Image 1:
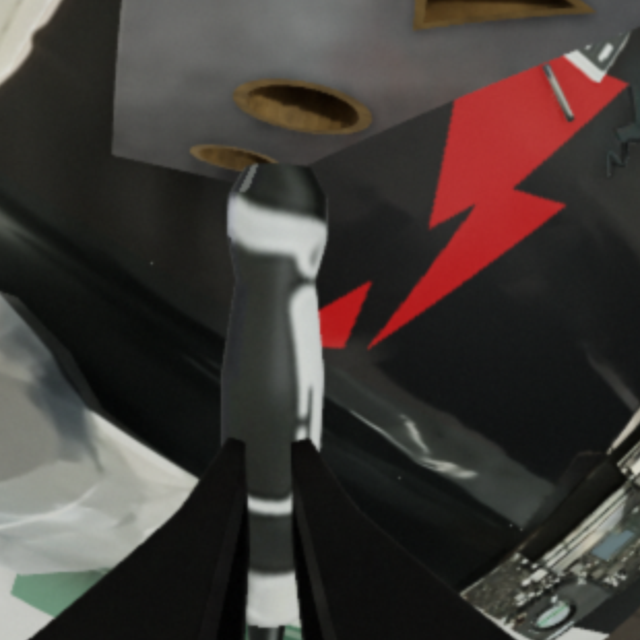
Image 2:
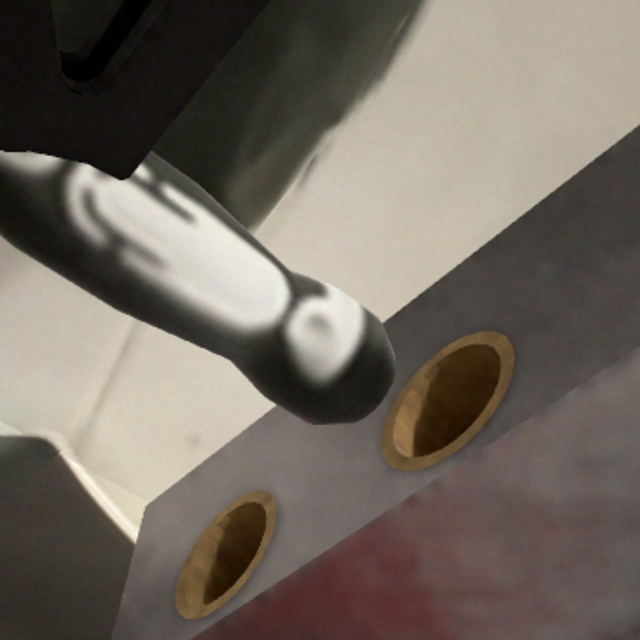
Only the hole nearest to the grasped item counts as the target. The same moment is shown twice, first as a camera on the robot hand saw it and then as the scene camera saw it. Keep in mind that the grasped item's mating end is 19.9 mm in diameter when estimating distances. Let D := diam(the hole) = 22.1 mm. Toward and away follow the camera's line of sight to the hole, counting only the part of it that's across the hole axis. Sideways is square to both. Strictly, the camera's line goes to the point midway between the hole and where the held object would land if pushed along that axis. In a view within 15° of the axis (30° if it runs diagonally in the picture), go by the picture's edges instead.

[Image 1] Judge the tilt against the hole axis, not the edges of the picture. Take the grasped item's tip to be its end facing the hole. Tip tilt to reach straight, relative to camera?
4.1° away from the camera.
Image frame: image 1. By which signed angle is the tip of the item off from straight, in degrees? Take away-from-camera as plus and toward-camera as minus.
-4.1°
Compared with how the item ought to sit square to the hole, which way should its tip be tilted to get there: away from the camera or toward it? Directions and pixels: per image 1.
Away from the camera
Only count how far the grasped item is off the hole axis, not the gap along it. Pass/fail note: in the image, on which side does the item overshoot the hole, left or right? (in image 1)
Left
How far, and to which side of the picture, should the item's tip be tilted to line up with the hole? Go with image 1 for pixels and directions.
8.7° to the right
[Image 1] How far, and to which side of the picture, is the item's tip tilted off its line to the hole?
8.7° to the left
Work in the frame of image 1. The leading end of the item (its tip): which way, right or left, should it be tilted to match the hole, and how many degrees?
Right, 8.7°
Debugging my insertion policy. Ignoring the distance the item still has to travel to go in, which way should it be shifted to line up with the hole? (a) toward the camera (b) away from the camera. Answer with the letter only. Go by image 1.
a
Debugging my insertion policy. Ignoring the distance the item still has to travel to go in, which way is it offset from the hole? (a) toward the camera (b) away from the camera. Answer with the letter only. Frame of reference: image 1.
b
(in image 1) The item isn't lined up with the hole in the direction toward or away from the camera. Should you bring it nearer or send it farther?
Nearer
